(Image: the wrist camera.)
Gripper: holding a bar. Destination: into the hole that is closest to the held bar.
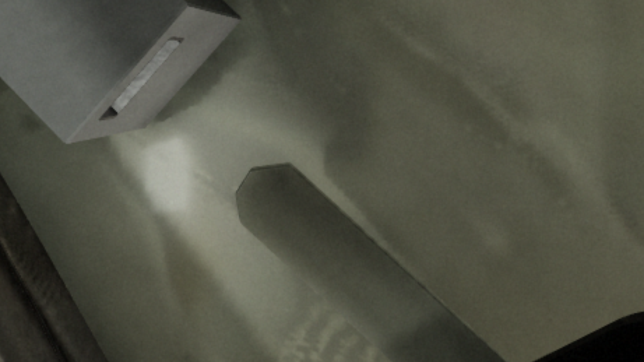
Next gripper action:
Tilt the bar's back end 8° closer to the camera, pivoting on its leading end. Twist it 4° clockwise, as seen from its back end. Move the bar 3 mm farther from the camera. Then guide it straight in.
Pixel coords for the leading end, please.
(244, 175)
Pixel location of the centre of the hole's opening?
(141, 79)
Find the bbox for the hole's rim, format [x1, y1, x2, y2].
[100, 39, 181, 118]
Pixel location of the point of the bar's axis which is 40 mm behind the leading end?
(400, 320)
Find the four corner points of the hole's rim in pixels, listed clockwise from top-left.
(168, 39), (181, 41), (116, 115), (100, 118)
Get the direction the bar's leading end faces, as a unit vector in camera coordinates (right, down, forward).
[-0.73, -0.68, 0.00]
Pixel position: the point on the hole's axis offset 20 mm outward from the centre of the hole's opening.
(213, 149)
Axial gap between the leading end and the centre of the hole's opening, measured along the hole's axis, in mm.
28 mm
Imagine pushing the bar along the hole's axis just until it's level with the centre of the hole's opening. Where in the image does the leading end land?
(141, 73)
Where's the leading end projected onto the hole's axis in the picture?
(242, 179)
